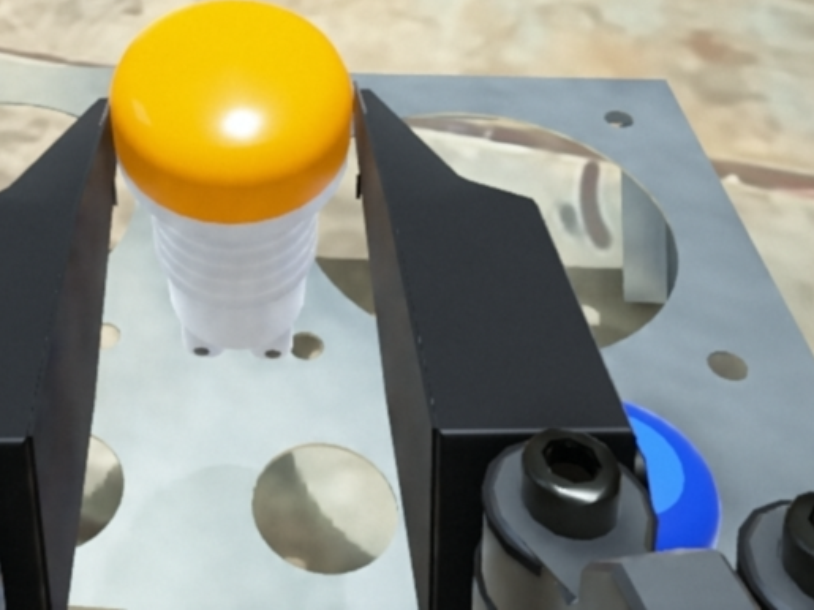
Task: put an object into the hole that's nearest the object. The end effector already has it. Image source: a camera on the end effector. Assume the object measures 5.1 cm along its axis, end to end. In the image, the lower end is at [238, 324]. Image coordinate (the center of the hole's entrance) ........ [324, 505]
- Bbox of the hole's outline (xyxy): [251, 443, 398, 574]
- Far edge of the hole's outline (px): [321, 442]
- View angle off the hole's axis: 38°
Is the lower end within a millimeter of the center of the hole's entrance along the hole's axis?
No
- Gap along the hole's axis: 36 mm
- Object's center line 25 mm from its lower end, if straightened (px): [234, 172]
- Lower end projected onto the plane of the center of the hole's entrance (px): [243, 514]
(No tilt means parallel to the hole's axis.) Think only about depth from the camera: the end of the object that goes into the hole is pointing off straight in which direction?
Away from the camera
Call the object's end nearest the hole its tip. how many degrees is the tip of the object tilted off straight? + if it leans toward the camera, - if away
-14°
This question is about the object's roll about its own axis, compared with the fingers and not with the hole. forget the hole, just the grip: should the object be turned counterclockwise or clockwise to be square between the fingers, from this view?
counterclockwise
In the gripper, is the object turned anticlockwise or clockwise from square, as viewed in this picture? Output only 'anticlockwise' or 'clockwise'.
clockwise
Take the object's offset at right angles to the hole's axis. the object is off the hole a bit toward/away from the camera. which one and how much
toward, 2 mm
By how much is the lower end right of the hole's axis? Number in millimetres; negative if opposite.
-12
